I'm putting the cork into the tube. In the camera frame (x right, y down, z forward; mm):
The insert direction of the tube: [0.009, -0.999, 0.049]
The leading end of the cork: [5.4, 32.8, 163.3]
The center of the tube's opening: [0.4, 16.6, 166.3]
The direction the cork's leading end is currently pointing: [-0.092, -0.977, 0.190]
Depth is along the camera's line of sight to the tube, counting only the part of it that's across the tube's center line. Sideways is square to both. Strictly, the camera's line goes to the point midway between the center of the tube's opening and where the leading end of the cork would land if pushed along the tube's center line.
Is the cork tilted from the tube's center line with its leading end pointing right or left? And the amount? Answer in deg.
left, 6 degrees
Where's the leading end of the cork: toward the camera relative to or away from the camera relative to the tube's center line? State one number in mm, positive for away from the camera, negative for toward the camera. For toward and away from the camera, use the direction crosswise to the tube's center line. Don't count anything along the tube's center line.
-2.1
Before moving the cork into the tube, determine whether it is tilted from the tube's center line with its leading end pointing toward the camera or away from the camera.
away
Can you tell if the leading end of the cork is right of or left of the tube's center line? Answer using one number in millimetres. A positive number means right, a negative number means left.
5.2
